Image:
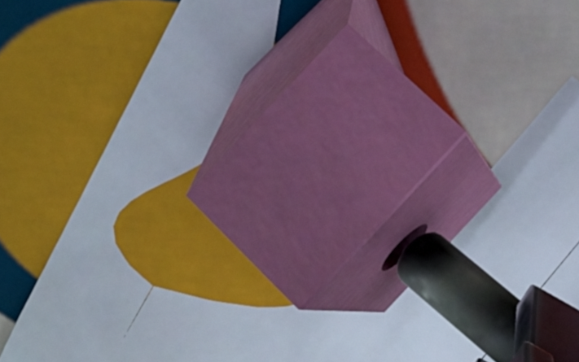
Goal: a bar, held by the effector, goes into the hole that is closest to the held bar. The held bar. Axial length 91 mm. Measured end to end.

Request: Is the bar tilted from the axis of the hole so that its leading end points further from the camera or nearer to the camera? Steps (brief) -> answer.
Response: If it were straight, the bar would be seen about 77° from end-on
It's seen about 72° from end-on
Its back end leans 77 - 72 = 5° nearer to the camera, so its leading end points further from the camera
So: further

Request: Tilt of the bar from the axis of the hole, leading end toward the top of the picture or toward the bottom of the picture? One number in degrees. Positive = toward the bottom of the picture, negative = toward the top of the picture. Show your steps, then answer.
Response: Leading end at [408, 247]
30 mm back along its center line: [497, 322]
If it were straight, that would be at [493, 328]
The difference has a component of 7.4 px toward the top of the picture
At about 4.07 px/mm, that's 7.4 / 4.07 = 1.8 mm
Its back end leans asin(1.8 / 30) = 3° that way, so its leading end points toward the bottom of the picture
So: 3

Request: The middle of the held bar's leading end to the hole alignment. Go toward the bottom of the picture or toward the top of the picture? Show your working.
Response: Leading end at [408, 247], hole at [404, 247]
Gap along the axis ≈ 1.0 mm
Pushed straight in, it lands at [405, 244]
Its miss has a component of 2.9 px toward the top of the picture
Scale that way ≈ 3.93 px/mm
Offset = 2.9 / 3.93 = 0.7 mm
So: down

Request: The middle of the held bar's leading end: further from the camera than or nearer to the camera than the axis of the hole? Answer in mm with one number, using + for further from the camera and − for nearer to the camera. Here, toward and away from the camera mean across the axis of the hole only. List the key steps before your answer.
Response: Leading end at [408, 247], hole at [404, 247]
Gap along the axis ≈ 1.0 mm
Pushed straight in, it lands at [405, 244]
Its miss has a component of 1.5 px nearer to the camera
Scale that way ≈ 0.87 px/mm
Offset = 1.5 / 0.87 = 1.7 mm
So: -1.7

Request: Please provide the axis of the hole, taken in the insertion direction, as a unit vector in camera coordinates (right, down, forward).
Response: [-0.72, -0.67, 0.17]

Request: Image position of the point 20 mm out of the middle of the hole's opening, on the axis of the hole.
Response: [460, 301]

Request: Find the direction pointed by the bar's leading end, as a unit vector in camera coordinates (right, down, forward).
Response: [-0.75, -0.60, 0.27]

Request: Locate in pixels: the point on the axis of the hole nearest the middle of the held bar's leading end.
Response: [407, 250]

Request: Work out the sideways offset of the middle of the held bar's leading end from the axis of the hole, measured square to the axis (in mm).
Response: 1.9 mm
